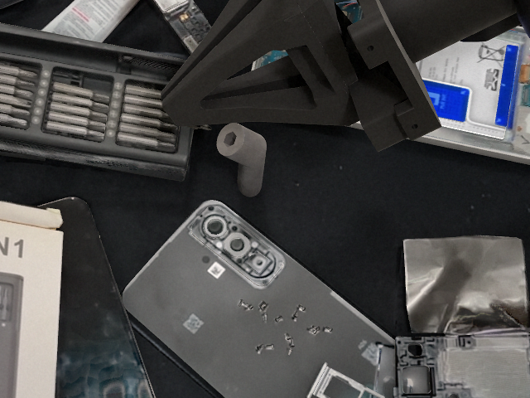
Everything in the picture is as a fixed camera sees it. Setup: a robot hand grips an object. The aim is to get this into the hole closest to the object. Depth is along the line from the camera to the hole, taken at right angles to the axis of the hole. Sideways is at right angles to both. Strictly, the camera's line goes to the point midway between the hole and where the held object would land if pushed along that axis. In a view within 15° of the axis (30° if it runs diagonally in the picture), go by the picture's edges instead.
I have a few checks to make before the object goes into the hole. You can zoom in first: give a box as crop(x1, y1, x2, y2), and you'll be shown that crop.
crop(160, 90, 260, 190)
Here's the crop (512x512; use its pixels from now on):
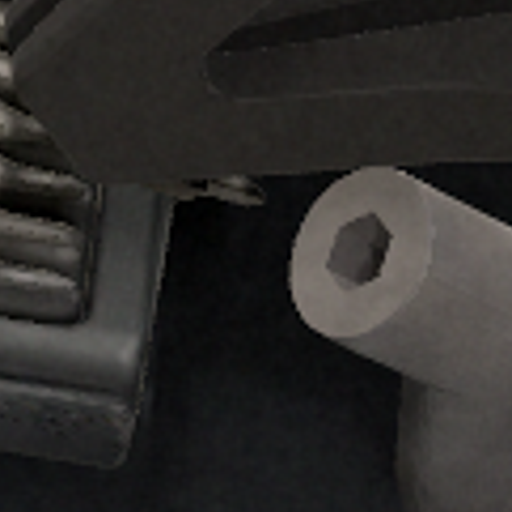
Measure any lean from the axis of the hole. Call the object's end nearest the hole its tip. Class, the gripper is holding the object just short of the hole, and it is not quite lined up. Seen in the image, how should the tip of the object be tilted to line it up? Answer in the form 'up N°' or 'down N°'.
down 5°
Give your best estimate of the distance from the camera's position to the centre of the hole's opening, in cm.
49.8 cm
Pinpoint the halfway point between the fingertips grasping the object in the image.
x=43, y=104
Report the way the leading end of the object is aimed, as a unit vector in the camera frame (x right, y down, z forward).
[0.58, 0.15, 0.80]
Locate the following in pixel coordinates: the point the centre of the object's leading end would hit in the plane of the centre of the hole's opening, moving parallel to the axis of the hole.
x=389, y=261
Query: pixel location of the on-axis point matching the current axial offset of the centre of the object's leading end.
x=230, y=188
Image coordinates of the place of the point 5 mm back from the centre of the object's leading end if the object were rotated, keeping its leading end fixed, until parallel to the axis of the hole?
x=223, y=179
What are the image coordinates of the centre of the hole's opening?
x=358, y=252
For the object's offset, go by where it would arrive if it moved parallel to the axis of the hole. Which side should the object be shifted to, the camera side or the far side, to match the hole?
The far side, 4 mm.
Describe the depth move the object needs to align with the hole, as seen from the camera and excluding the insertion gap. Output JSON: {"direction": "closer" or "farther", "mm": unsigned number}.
{"direction": "farther", "mm": 4}
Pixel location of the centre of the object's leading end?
x=260, y=197
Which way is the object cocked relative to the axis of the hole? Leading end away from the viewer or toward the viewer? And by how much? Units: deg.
away, 5°
